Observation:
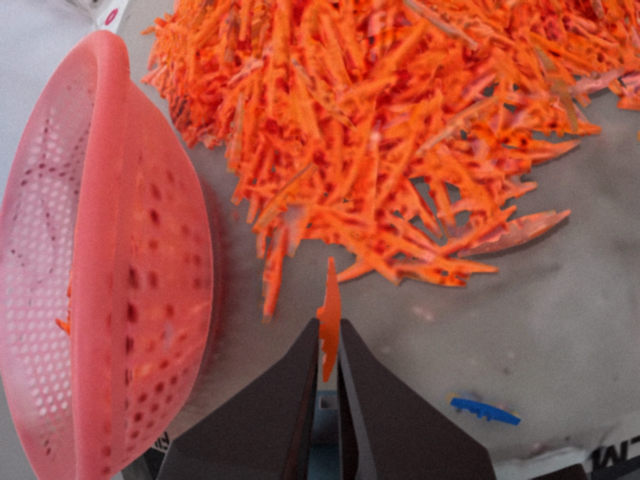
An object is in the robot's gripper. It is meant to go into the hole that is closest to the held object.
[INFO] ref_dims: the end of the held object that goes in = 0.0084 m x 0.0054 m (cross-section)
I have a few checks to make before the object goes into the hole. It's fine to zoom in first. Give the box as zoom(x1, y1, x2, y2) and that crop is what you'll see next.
zoom(240, 270, 390, 420)
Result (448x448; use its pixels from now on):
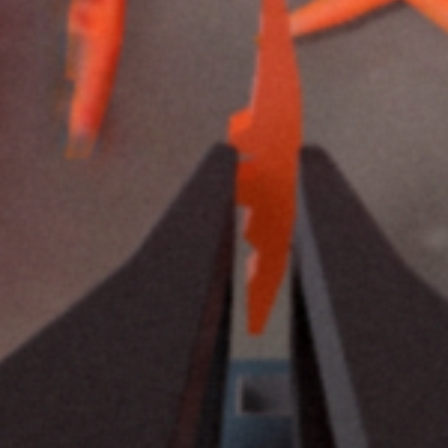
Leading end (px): (255,323)
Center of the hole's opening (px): (280,394)
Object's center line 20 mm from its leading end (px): (265,191)
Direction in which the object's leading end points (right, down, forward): [-0.05, 0.98, 0.22]
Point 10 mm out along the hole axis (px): (280,338)
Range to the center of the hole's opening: 13.7 cm
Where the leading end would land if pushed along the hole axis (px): (256,395)
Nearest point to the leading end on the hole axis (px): (280,322)
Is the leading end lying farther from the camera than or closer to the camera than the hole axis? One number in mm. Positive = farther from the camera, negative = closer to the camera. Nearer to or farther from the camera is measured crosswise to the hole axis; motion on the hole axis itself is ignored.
0.0
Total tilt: 4°
